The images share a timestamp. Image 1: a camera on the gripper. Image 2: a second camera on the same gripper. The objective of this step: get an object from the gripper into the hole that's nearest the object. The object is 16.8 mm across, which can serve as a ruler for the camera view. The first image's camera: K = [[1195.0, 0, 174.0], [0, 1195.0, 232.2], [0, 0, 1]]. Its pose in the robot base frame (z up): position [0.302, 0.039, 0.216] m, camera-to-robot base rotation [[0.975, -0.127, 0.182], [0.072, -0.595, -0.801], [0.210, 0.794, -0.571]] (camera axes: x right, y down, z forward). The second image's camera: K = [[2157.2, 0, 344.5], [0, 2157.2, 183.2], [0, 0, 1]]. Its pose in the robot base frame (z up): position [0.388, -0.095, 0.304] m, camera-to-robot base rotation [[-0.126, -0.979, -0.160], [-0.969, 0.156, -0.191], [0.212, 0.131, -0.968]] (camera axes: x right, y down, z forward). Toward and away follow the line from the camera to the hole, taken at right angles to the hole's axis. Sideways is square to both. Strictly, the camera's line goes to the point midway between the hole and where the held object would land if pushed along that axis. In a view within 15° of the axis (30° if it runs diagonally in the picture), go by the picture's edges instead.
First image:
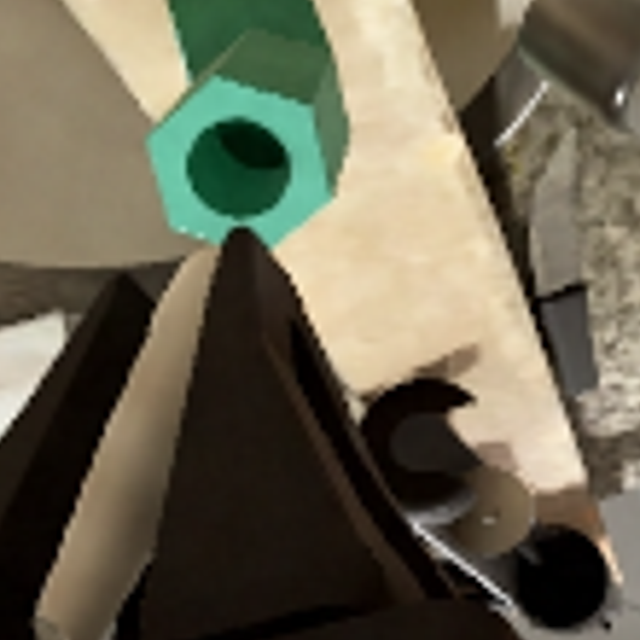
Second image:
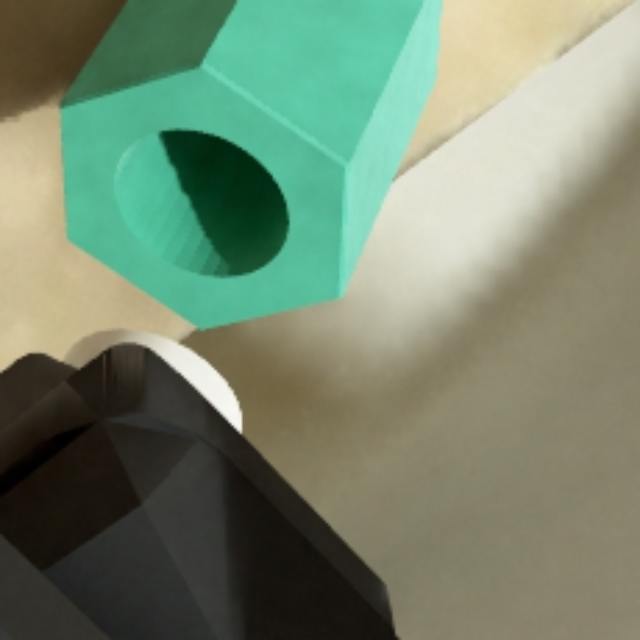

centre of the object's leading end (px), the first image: (228, 297)
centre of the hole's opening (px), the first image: (238, 169)
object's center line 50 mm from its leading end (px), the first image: (143, 470)
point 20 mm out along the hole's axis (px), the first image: (217, 207)
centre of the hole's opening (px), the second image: (200, 205)
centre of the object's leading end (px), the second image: (149, 403)
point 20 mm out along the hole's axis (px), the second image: (132, 331)
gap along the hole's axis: 35.0 mm
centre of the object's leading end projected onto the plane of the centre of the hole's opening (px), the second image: (269, 166)
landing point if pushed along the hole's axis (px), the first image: (262, 217)
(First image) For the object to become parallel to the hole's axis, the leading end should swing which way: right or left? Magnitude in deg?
left, 1 degree
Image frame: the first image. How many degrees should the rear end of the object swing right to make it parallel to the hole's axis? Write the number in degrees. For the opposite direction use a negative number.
+1
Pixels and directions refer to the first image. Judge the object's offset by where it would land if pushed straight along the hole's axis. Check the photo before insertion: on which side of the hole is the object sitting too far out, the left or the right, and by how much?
The right, 7.6 mm
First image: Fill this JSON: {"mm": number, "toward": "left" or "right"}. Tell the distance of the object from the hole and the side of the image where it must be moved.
{"mm": 7.6, "toward": "left"}
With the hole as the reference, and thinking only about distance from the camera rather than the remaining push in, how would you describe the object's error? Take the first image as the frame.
Further from the camera than the target
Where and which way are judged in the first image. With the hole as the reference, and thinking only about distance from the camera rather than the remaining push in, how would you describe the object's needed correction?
Closer to the camera
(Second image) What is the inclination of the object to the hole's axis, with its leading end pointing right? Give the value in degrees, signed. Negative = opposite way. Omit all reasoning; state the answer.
0
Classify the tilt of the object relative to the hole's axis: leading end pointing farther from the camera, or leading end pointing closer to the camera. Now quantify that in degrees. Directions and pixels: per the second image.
closer, 1 degree
